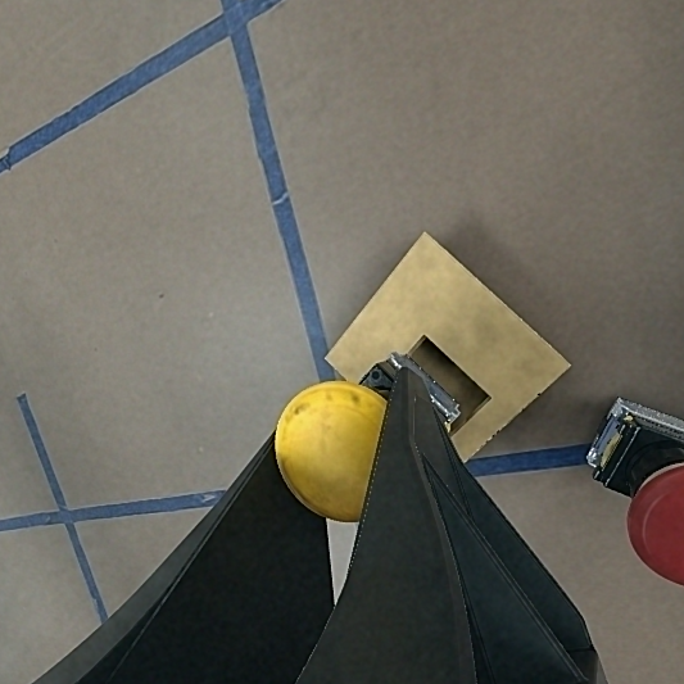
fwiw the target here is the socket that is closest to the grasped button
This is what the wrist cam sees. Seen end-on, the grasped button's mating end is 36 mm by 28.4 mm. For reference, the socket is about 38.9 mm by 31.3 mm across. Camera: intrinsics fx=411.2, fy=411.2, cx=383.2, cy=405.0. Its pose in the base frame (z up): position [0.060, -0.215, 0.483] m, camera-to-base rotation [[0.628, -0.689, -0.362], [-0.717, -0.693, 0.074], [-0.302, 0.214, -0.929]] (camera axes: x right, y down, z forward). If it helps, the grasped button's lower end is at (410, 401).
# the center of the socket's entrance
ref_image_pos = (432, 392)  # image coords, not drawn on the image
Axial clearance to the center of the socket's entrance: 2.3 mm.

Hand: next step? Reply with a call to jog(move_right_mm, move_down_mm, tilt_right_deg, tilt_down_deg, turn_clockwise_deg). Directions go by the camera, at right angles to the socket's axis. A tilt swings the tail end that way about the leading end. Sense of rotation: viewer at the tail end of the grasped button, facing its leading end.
jog(9.0, -4.4, 0, 1, 0)
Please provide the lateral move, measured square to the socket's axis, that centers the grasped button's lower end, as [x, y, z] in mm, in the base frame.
[9.3, -3.9, 0.0]
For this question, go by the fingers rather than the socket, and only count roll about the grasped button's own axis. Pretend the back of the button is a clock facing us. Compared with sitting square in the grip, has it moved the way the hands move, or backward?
It has moved backward, 24.7°.
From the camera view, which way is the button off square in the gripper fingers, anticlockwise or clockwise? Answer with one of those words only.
anticlockwise
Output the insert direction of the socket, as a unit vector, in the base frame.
[0.00, 0.00, -1.00]
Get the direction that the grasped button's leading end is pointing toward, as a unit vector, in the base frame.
[-0.01, -0.02, -1.00]
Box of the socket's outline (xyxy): [377, 334, 492, 447]
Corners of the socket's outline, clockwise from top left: (424, 334), (492, 397), (440, 447), (377, 386)
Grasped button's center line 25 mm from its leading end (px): (394, 413)
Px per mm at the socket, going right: 2.3
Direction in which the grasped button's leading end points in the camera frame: [0.31, -0.19, 0.93]
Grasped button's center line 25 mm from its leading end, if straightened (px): (394, 415)
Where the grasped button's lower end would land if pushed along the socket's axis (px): (412, 400)
